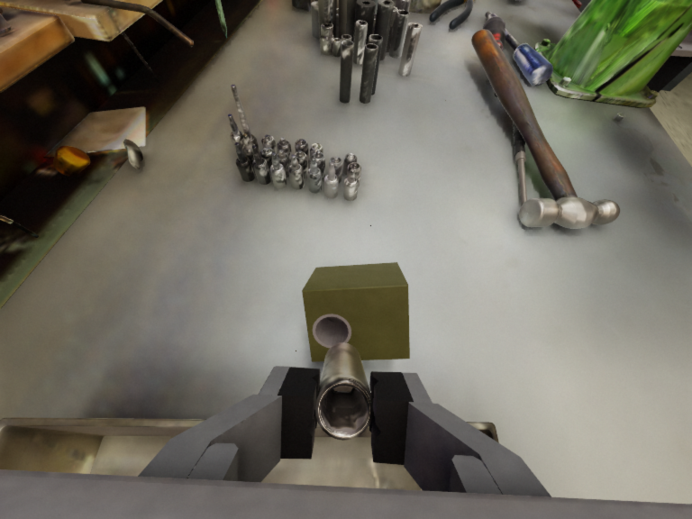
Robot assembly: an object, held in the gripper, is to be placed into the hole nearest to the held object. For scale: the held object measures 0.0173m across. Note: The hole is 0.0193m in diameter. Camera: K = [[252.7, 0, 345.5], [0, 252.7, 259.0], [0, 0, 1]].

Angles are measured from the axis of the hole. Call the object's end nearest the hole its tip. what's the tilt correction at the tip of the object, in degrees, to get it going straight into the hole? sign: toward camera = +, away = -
+22°
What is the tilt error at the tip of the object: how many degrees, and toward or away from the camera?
22° away from the camera
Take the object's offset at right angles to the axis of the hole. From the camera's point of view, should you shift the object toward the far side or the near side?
The far side
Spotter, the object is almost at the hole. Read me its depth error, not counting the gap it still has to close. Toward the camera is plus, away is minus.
+1.4 mm
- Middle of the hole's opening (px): (331, 331)
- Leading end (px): (342, 360)
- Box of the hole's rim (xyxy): [315, 316, 348, 345]
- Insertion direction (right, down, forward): [0.06, -0.26, 0.96]
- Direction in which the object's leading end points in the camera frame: [-0.02, 0.11, 0.99]
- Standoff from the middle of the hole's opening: 25.7 mm
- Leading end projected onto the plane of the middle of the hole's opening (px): (345, 331)
